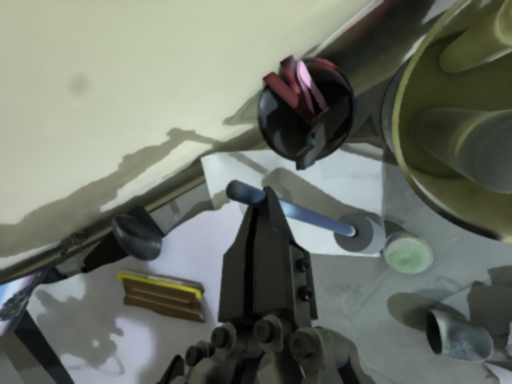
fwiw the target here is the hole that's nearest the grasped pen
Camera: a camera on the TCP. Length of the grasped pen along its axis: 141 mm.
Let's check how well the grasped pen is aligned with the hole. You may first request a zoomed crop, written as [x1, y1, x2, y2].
[310, 190, 410, 290]
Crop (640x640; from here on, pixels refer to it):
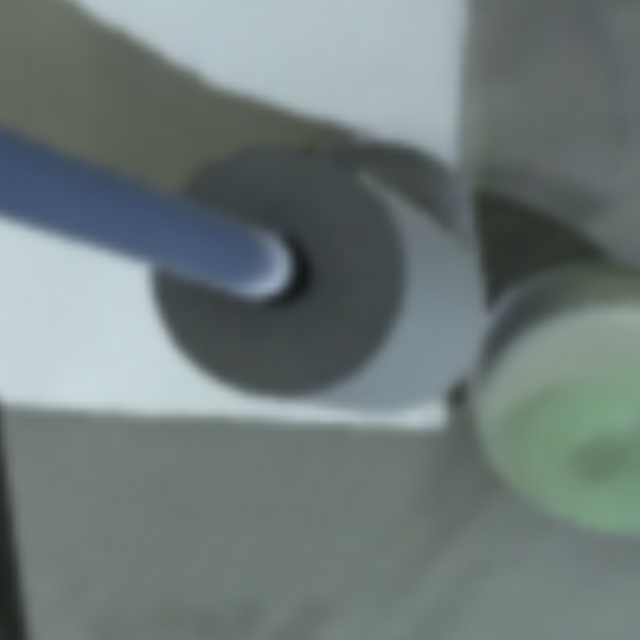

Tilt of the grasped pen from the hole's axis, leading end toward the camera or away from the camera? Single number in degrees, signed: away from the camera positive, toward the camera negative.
-4

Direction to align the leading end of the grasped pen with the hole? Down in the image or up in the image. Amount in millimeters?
Down, 0.1 mm

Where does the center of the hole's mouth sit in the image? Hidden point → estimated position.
(272, 269)

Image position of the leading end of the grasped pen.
(259, 264)

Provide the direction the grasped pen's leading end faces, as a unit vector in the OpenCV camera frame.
[0.62, 0.24, 0.75]

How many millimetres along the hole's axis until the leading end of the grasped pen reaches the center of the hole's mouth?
Hard to tell at this size: roughly 2 to 26 mm. A closer look would settle it.

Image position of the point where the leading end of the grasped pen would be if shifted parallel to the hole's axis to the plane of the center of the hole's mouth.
(272, 268)

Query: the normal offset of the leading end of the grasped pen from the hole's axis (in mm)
0.1 mm
